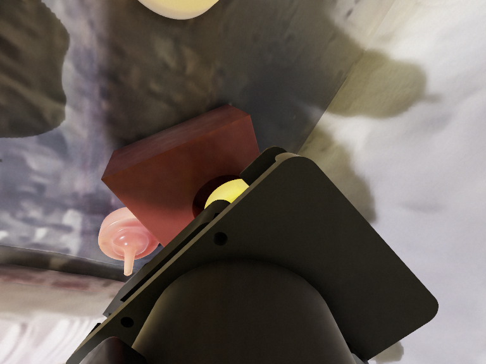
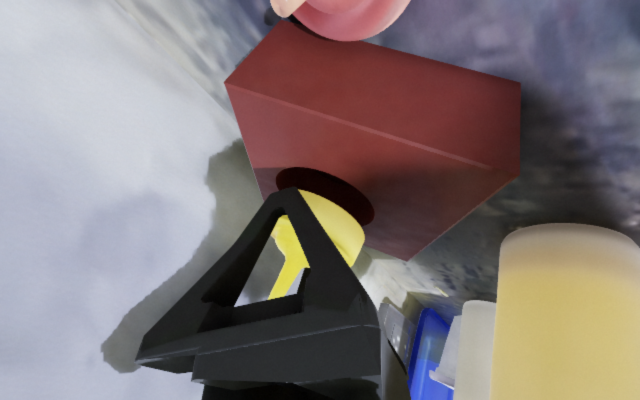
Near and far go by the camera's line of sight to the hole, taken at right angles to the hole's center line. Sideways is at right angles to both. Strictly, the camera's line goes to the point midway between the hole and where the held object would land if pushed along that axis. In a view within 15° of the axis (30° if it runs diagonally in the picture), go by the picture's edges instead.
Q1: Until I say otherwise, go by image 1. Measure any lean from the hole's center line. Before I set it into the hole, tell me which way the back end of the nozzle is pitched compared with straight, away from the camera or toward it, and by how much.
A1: Away from the camera by 4°
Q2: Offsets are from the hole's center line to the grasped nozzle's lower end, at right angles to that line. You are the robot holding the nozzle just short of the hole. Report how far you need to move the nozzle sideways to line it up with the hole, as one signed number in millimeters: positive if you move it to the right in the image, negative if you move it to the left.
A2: -7.0 mm
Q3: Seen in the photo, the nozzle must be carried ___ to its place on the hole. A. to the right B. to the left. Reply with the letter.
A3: B
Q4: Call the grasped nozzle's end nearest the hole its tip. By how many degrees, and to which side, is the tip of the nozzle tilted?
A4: 2° to the right
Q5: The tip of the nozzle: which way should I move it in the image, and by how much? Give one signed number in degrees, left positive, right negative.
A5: 2°
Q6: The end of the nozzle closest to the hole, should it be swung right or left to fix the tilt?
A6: It should be swung left.
